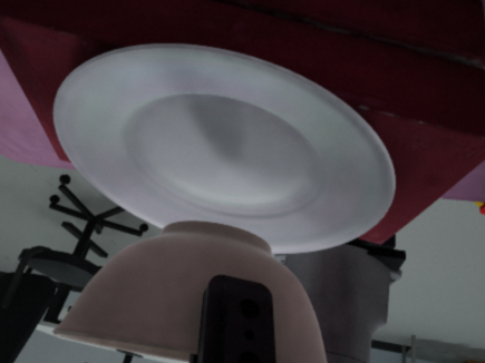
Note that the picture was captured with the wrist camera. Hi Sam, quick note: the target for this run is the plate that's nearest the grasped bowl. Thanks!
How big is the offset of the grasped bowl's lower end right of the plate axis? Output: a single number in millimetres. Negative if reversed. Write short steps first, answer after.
Leading end at x=216, y=243, plate at x=217, y=185
Gap along the axis ≈ 32.8 mm
Pushed straight in, it lands at x=231, y=189
Its miss has a component of 14.4 px right
Scale that way ≈ 1.83 px/mm
Offset = 14.4 / 1.83 = 7.9 mm
=> 7.9

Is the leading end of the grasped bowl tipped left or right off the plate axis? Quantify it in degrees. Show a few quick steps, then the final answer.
Leading end at x=216, y=243
50 mm back along its center line: x=196, y=348
If it were straight, that would be at x=188, y=345
The difference has a component of 8.5 px right
At about 2.25 px/mm, that's 8.5 / 2.25 = 3.8 mm
Its tail end leans asin(3.8 / 50) = 4° that way, so its leading end points left
=> left, 4°

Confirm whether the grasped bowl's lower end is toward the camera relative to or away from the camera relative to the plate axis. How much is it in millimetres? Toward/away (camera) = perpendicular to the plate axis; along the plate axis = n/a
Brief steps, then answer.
Leading end at x=216, y=243, plate at x=217, y=185
Gap along the axis ≈ 32.8 mm
Pushed straight in, it lands at x=231, y=189
Its miss has a component of 0.4 px away from the camera
Scale that way ≈ 0.93 px/mm
Offset = 0.4 / 0.93 = 0.4 mm
=> away, 0.4 mm

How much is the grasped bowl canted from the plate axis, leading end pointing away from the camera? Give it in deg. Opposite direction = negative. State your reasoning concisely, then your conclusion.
If it were straight, the grasped bowl would be seen about 68° from end-on
It's seen about 71° from end-on
Its tail end leans 71 - 68 = 3° away from the camera, so its leading end points toward the camera
=> -3
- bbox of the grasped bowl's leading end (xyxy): [161, 220, 272, 261]
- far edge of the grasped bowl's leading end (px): x=210, y=258
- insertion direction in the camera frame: [0.22, -0.85, 0.48]
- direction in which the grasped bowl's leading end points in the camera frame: [0.15, -0.89, 0.43]
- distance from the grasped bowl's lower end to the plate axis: 7.9 mm
